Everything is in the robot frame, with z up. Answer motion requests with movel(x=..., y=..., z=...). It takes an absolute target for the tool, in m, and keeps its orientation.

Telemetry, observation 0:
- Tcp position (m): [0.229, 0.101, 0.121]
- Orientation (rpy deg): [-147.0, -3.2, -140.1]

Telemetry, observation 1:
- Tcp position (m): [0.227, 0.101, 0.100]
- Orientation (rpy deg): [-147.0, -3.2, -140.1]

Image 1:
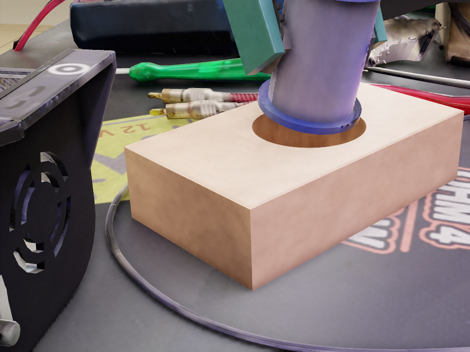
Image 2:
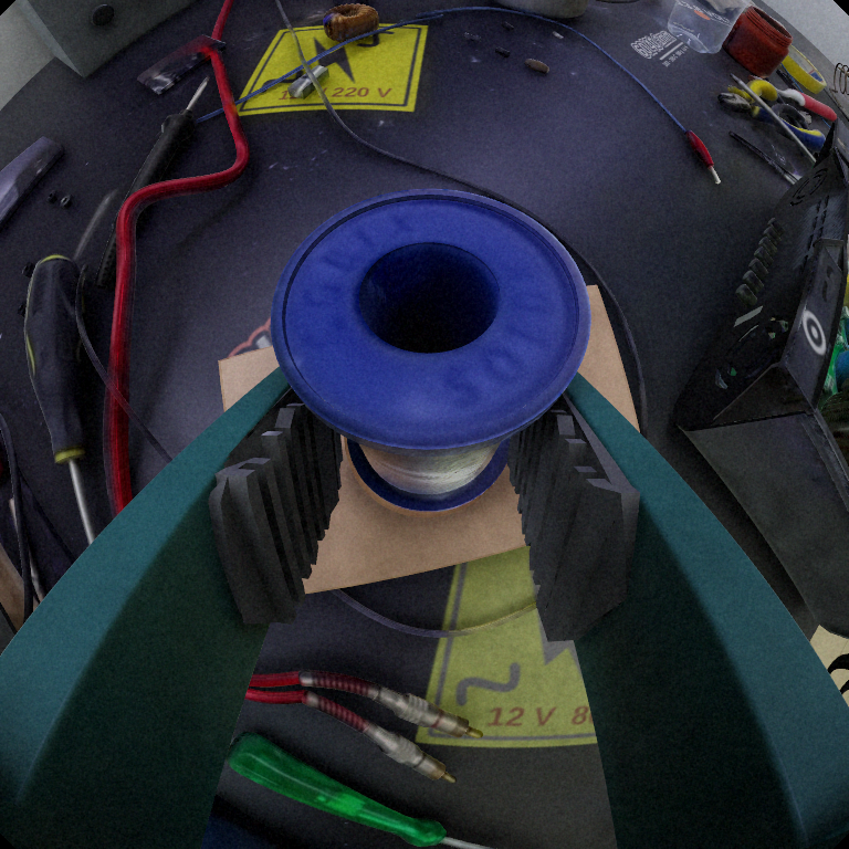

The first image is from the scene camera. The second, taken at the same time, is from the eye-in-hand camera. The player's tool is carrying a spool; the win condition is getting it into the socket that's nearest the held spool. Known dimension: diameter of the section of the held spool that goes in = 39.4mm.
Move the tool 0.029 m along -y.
movel(x=0.227, y=0.072, z=0.100)
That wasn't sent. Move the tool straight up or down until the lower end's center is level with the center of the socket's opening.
movel(x=0.227, y=0.101, z=0.092)
